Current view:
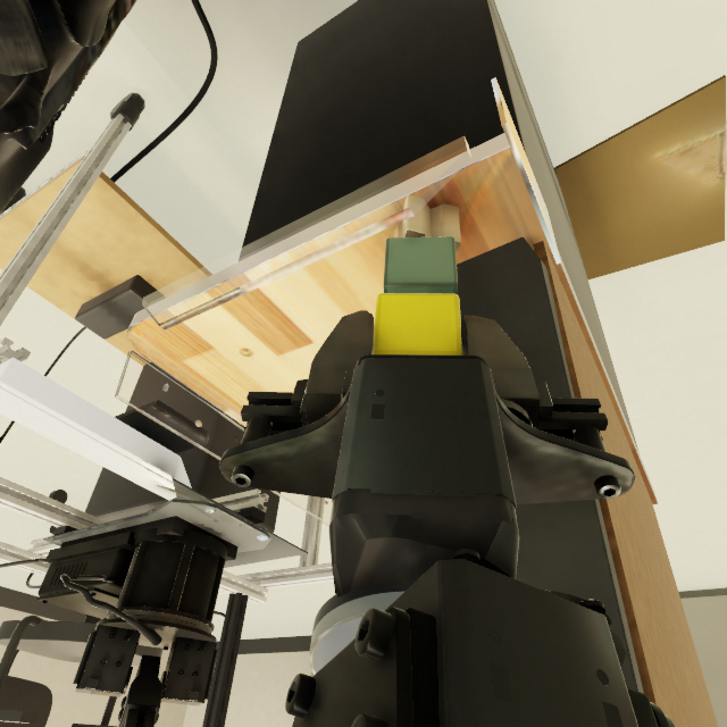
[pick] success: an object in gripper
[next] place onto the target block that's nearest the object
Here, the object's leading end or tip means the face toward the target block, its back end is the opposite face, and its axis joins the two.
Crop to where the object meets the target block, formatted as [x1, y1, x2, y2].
[320, 240, 500, 420]
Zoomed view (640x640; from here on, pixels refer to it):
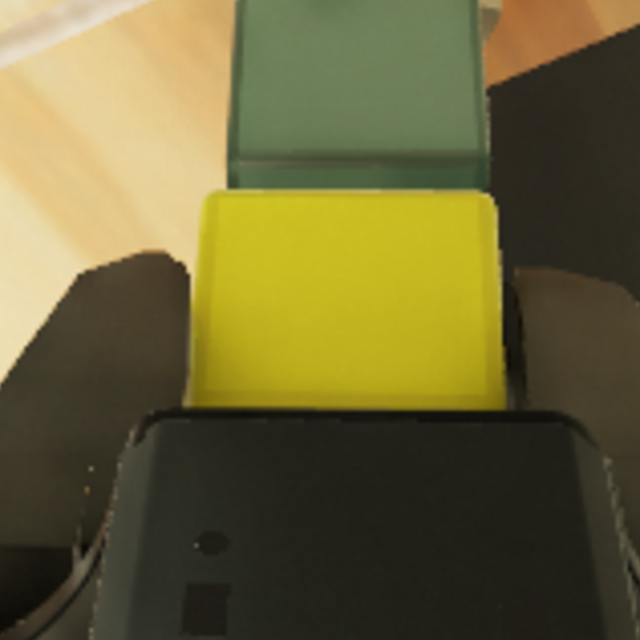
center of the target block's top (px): (354, 253)
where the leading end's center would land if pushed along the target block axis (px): (340, 258)
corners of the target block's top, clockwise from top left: (222, 160), (493, 157), (474, 338), (232, 338)
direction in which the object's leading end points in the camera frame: [0.07, -0.79, 0.62]
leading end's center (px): (340, 380)
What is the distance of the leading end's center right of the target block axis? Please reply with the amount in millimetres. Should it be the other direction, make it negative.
-2
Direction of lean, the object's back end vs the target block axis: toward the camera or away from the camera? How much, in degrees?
0 deg
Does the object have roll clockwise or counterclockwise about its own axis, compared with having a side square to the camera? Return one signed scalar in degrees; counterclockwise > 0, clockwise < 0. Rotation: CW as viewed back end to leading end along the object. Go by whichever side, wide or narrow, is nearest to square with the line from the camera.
-1
